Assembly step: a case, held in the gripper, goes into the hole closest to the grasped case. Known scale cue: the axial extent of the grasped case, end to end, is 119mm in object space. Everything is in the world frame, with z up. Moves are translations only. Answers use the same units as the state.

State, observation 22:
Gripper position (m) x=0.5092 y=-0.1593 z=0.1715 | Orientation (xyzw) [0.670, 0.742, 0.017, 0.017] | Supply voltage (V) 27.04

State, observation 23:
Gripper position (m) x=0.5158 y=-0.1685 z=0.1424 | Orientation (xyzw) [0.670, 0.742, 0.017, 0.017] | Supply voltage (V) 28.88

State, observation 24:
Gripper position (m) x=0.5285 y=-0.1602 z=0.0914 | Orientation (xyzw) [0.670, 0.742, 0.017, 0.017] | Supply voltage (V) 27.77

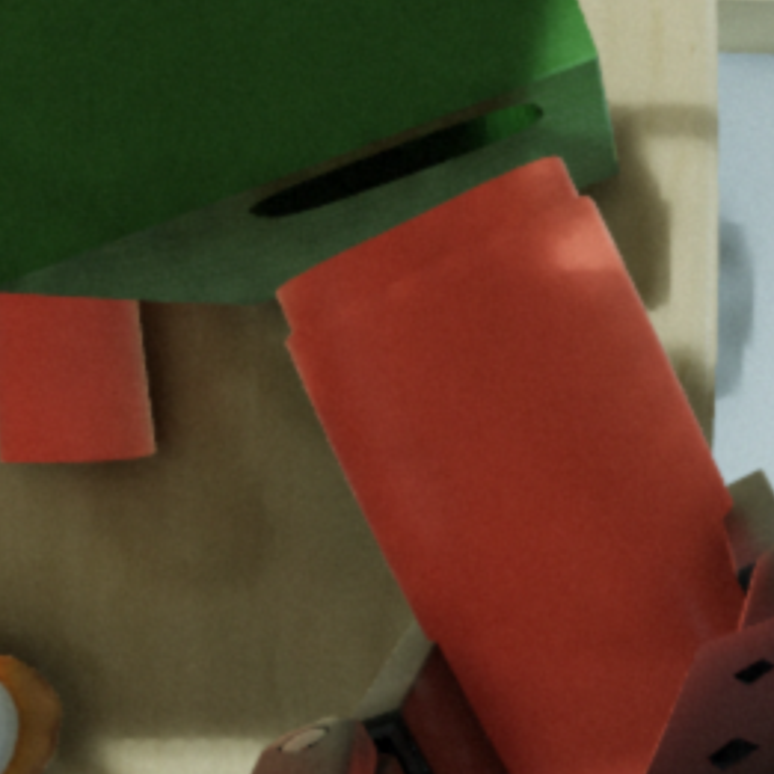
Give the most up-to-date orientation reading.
[0.670, 0.742, 0.017, 0.017]
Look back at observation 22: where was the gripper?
x=0.5092 y=-0.1593 z=0.1715
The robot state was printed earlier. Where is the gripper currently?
x=0.5285 y=-0.1602 z=0.0914
